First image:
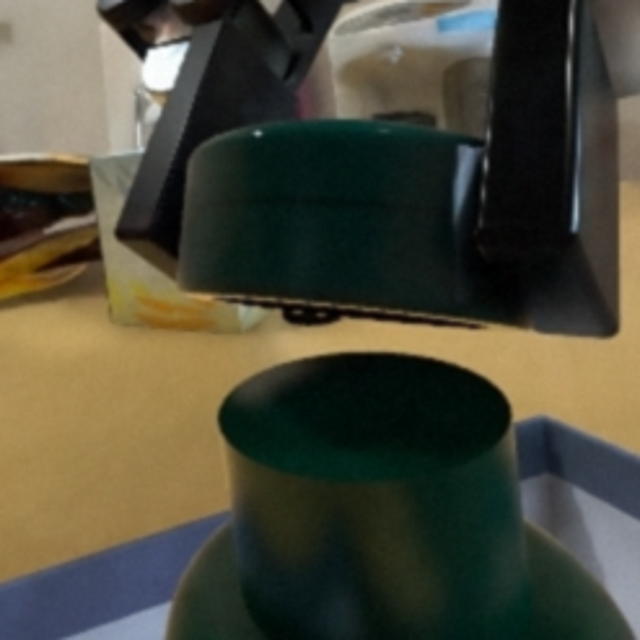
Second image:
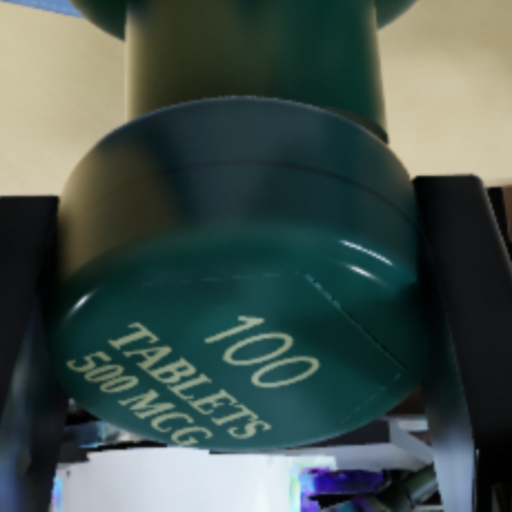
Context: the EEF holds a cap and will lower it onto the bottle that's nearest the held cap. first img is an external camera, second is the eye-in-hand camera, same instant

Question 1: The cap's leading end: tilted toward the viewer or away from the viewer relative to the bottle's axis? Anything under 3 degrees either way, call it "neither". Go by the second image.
away

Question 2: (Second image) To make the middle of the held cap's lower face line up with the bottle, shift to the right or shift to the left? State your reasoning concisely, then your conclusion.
Leading end at [237, 216], bottle at [256, 151]
Gap along the axis ≈ 8.8 mm
Pushed straight on, it lands at [235, 140]
Its miss has a component of 21.0 px to the left
Scale that way ≈ 8.61 px/mm
Offset = 21.0 / 8.61 = 2.4 mm
Final answer: right

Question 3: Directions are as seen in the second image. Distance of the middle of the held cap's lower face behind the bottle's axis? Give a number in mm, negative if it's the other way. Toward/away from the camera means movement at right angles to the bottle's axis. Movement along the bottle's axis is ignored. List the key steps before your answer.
The second image: leading end at [237, 216], bottle at [256, 151]
The first image: leading end at [342, 313], bottle at [355, 403]
Let g be the gap along the axis, d the offset away from the second image's camera, and s the offset to the right in the second image
s ≈ -2.4 mm
In the second image it looks 7.0 mm out along the axis: 0.94 g + 0.33 d = 7.0
In the first image it looks 9.9 mm out along the axis: 0.91 g - 0.36 d - 0.21 s = 9.9
Solving: g = 8.8 mm, d = -3.9 mm
Final answer: -3.9
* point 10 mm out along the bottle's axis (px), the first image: [345, 315]
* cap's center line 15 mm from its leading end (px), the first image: [349, 188]
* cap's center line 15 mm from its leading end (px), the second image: [240, 336]
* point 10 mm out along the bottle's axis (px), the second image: [260, 235]
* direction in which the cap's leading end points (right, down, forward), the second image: [-0.01, -0.64, 0.76]
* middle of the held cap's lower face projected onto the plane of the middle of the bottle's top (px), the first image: [351, 385]

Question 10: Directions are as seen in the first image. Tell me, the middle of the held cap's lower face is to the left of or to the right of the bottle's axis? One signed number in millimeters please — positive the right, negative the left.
-0.2
